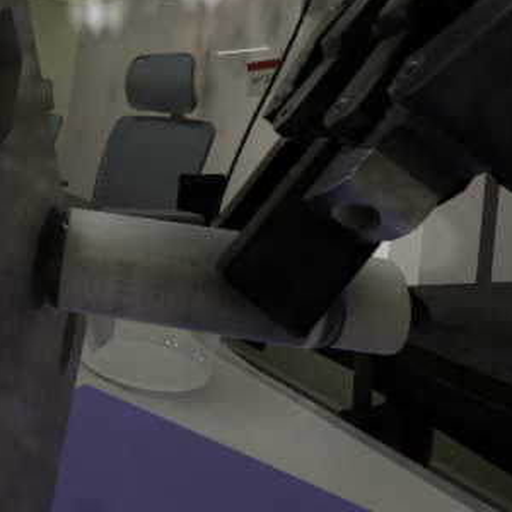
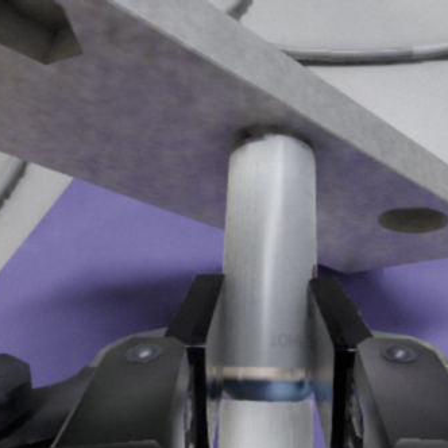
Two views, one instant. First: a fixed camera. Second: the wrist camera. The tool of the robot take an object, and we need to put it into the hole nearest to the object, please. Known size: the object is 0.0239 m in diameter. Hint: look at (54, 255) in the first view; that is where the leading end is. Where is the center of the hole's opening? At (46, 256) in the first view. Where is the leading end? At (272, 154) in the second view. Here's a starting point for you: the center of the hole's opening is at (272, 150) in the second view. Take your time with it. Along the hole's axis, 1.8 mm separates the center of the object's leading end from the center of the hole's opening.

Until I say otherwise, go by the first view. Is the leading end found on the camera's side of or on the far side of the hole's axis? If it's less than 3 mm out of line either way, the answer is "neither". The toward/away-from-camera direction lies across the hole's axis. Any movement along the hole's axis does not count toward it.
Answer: neither
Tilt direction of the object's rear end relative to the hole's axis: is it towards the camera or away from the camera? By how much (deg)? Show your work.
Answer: If it were straight, the object would be seen about 79° from end-on
It's seen about 85° from end-on
Its rear end leans 85 - 79 = 6° away from the camera, so its leading end points towards the camera
Answer: Away, 6 degrees
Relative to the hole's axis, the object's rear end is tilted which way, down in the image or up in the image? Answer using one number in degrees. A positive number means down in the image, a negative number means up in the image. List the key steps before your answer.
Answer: Leading end at (54, 255)
50 mm back along its center line: (264, 287)
If it were straight, that would be at (269, 295)
The difference has a component of 6.7 px up in the image
At about 4.55 px/mm, that's 6.7 / 4.55 = 1.5 mm
Its rear end leans asin(1.5 / 50) = 2° that way, so its leading end points down in the image
Answer: -2
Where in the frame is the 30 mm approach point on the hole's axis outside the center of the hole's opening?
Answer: (171, 279)
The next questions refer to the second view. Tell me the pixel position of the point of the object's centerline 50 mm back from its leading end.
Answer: (268, 336)
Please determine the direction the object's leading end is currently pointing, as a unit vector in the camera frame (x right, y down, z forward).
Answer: [0.03, -0.95, 0.31]
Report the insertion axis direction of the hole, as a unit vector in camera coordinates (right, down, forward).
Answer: [0.14, -0.94, 0.31]
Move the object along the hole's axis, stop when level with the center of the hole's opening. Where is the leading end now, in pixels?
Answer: (273, 149)
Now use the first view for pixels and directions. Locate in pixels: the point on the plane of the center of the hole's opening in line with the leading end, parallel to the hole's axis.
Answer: (47, 254)
